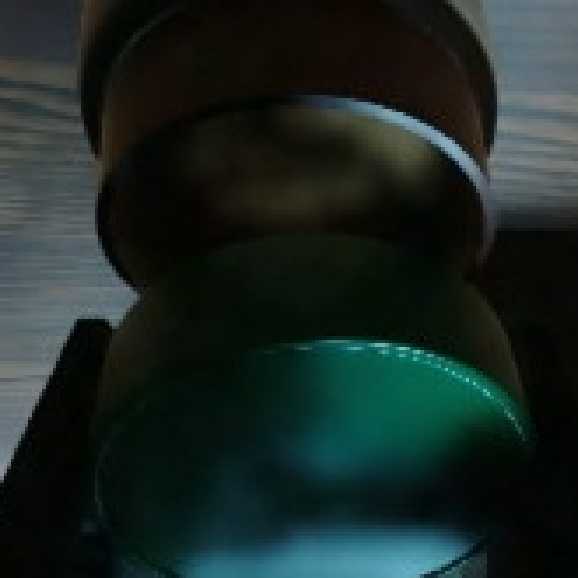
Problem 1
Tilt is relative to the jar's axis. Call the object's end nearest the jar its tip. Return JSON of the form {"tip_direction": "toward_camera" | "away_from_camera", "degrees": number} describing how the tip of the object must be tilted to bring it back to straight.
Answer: {"tip_direction": "toward_camera", "degrees": 20}

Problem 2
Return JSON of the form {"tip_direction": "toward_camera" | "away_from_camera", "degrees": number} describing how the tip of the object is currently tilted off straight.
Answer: {"tip_direction": "away_from_camera", "degrees": 20}

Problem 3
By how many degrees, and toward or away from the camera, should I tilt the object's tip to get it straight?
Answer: 20 degrees, toward the camera.

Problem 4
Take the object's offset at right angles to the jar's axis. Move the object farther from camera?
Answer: No

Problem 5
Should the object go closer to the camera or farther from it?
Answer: Closer

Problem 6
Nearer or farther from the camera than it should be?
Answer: farther
